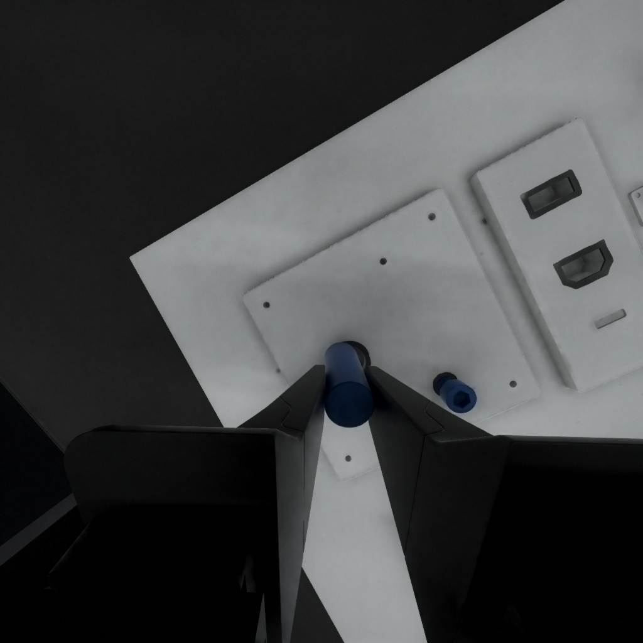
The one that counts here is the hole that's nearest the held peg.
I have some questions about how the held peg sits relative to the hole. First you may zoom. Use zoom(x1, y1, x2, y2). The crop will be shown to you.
zoom(290, 310, 390, 410)
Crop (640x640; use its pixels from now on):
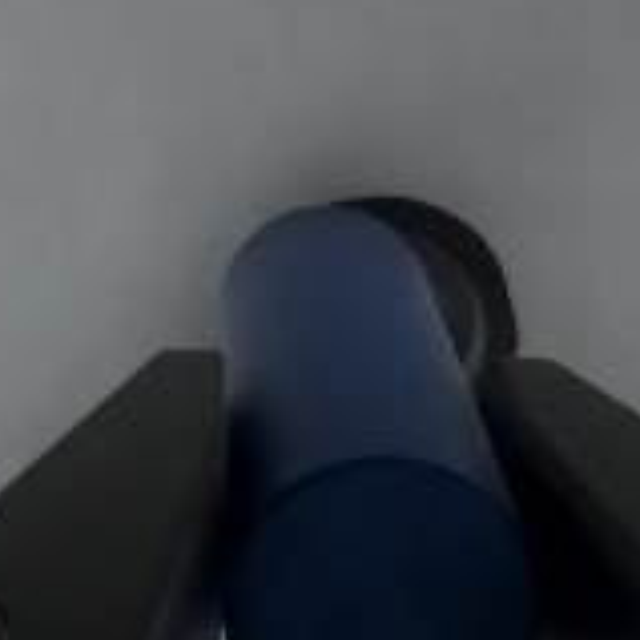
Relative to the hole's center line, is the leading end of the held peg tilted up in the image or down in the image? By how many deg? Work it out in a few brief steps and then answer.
Leading end at [324, 304]
30 mm back along its center line: [352, 453]
If it were straight, that would be at [325, 416]
The difference has a component of 37.7 px down in the image
At about 16.02 px/mm, that's 37.7 / 16.02 = 2.4 mm
Its tail end leans asin(2.4 / 30) = 5° that way, so its leading end points up in the image
=> Up, 5°
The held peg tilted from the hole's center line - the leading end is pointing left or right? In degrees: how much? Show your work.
Leading end at [324, 304]
30 mm back along its center line: [352, 453]
If it were straight, that would be at [325, 416]
The difference has a component of 28.2 px right
At about 16.47 px/mm, that's 28.2 / 16.47 = 1.7 mm
Its tail end leans asin(1.7 / 30) = 3° that way, so its leading end points left
=> Left, 3°
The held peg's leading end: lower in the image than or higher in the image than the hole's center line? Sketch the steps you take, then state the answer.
Leading end at [324, 304], hole at [376, 335]
Gap along the axis ≈ 2.1 mm
Pushed straight in, it lands at [324, 298]
Its miss has a component of 35.6 px up in the image
Scale that way ≈ 12.48 px/mm
Offset = 35.6 / 12.48 = 2.9 mm
=> Higher
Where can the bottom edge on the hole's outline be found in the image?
[375, 442]
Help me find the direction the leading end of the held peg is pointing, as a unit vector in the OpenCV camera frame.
[0.01, -0.18, 0.98]
